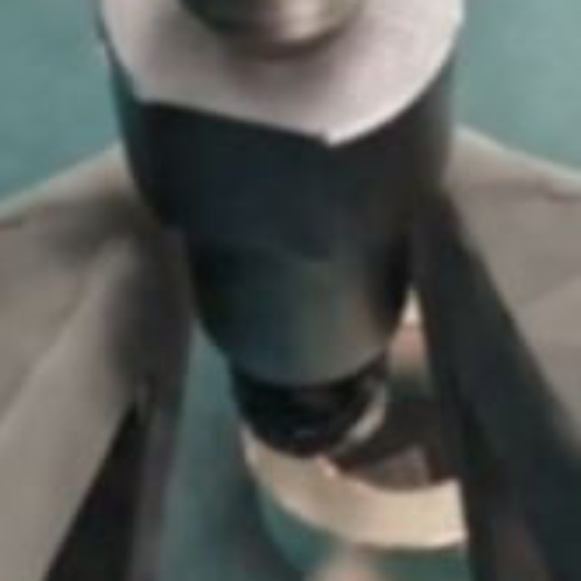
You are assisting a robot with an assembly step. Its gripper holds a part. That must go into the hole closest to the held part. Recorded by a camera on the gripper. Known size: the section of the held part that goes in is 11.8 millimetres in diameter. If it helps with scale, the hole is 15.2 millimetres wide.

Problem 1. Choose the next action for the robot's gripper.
Swing the part's top 3 deg left and 11 deg away from the camera, pivoting on its leading end. Shift the part 6.9 mm right. Then push it straight in.
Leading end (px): (312, 397)
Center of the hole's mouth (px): (405, 406)
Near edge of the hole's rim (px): (419, 490)
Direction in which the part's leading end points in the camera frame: [0.00, 0.42, 0.91]
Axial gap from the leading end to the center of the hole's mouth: 3.3 mm
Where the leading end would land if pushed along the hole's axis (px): (317, 421)
